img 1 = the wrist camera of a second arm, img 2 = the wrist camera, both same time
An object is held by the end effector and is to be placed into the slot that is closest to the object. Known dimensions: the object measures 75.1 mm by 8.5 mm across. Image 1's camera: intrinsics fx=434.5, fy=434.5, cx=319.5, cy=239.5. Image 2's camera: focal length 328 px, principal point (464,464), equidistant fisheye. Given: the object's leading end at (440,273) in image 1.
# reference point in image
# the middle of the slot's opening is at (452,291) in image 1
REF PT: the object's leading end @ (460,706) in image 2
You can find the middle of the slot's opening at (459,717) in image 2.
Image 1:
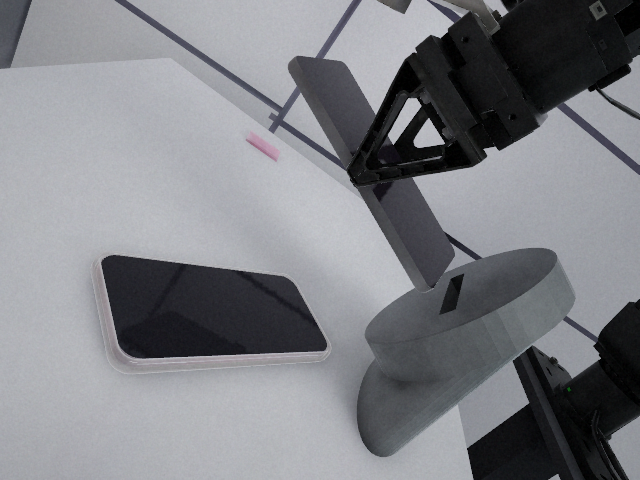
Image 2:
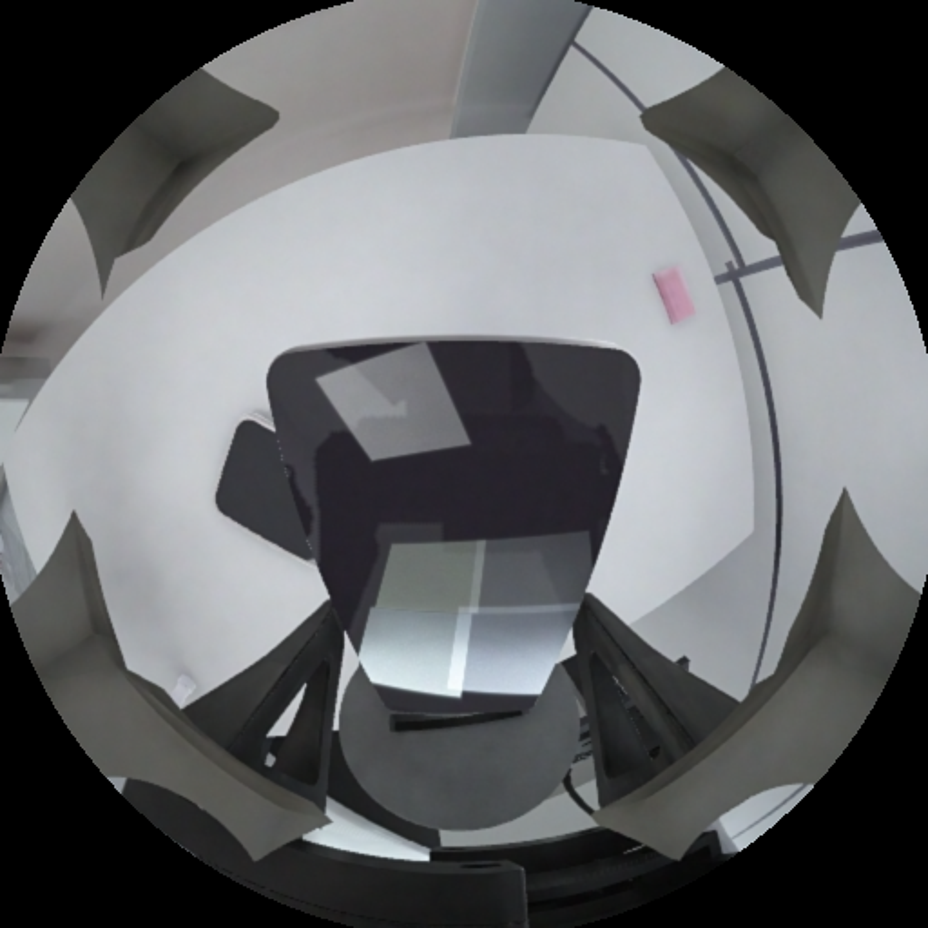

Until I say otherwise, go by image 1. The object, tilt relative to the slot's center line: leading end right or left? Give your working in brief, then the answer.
Leading end at (440,273)
50 mm back along its center line: (403,210)
If it were straight, that would be at (407,208)
The difference has a component of 4.5 px left
At about 1.5 px/mm, that's 4.5 / 1.5 = 3.0 mm
Its back end leans asin(3.0 / 50) = 3° that way, so its leading end points right
Answer: right
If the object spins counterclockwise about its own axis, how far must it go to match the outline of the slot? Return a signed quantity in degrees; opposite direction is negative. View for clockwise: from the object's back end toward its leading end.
+8
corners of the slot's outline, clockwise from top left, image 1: (450,278), (464,273), (455,309), (438,315)
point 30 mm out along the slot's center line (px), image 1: (433,252)
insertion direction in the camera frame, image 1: [0.45, 0.89, 0.02]
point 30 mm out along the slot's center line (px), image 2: (460,702)
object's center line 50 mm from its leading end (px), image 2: (458,667)
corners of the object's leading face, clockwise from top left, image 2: (394,697), (526,696), (528,710), (392,711)
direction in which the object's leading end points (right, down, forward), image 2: [0.00, 0.88, 0.47]
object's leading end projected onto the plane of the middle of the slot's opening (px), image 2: (459,713)
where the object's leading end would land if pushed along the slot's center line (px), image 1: (449,292)
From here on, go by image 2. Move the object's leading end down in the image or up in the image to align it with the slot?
down
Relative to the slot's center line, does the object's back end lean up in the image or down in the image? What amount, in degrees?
up, 3°
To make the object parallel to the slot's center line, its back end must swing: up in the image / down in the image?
down
